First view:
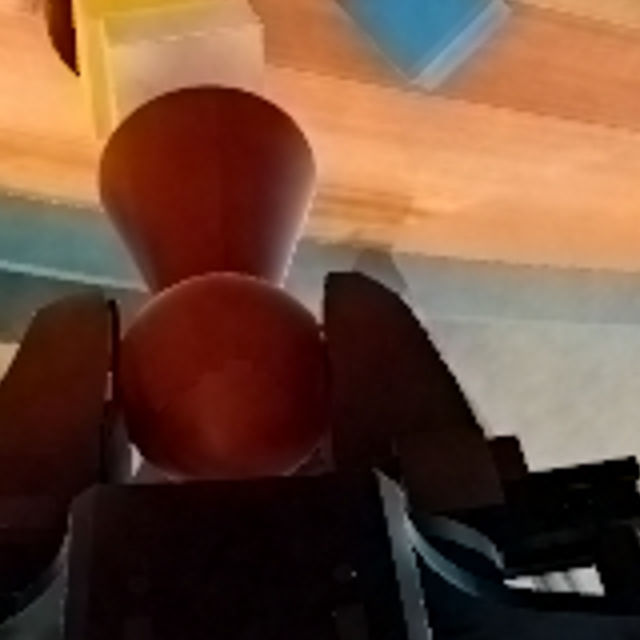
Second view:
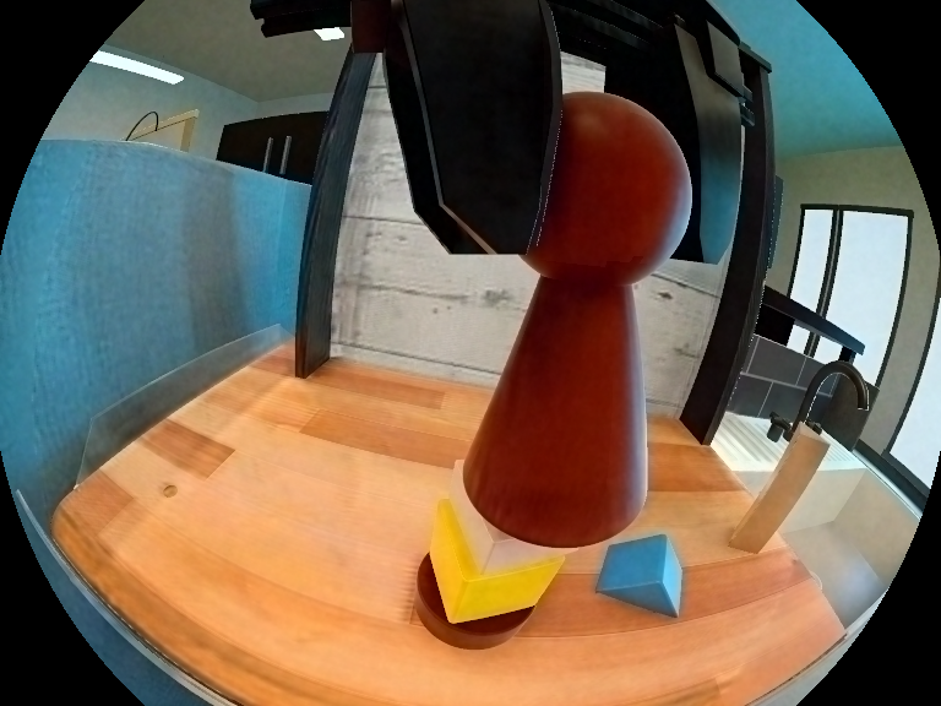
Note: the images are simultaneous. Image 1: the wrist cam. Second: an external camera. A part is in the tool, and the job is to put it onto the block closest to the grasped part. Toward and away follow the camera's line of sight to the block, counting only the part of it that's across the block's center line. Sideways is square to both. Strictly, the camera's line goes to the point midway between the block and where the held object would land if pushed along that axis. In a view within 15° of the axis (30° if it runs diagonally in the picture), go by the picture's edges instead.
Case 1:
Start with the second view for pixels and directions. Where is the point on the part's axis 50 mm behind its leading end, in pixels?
(587, 222)

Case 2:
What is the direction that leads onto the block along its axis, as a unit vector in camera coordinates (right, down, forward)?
[-0.17, 0.93, 0.33]

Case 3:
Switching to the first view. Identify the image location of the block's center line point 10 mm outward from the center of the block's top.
(202, 130)

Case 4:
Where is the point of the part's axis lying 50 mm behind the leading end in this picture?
(220, 358)

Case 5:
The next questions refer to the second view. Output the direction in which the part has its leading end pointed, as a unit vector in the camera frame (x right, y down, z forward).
[-0.01, 0.93, 0.36]

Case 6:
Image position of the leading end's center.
(555, 476)

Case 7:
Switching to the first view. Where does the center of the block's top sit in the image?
(192, 103)

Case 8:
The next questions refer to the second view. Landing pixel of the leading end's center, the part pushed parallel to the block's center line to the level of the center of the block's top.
(539, 514)

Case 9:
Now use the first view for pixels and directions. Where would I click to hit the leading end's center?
(206, 177)

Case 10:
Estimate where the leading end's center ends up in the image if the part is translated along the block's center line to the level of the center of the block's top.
(193, 144)

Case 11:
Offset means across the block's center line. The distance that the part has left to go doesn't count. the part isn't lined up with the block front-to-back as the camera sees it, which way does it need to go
forward, toward the camera

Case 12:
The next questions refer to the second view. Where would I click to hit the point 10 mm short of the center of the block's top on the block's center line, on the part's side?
(535, 458)

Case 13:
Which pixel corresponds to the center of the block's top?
(524, 489)

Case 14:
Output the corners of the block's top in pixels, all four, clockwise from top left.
(453, 458), (545, 450), (599, 516), (493, 543)

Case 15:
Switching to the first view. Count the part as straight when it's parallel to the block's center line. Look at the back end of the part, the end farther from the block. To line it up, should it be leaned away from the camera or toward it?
Away

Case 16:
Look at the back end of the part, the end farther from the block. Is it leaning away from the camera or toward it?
Toward it

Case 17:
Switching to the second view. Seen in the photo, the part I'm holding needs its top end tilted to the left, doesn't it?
No

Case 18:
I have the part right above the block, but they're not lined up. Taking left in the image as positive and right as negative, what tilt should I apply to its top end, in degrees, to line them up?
-8°

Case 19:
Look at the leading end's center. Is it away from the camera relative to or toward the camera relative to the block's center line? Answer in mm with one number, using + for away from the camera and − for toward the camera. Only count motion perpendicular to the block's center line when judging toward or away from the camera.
-6.8

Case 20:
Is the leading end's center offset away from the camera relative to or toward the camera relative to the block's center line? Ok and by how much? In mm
Toward, 6.8 mm
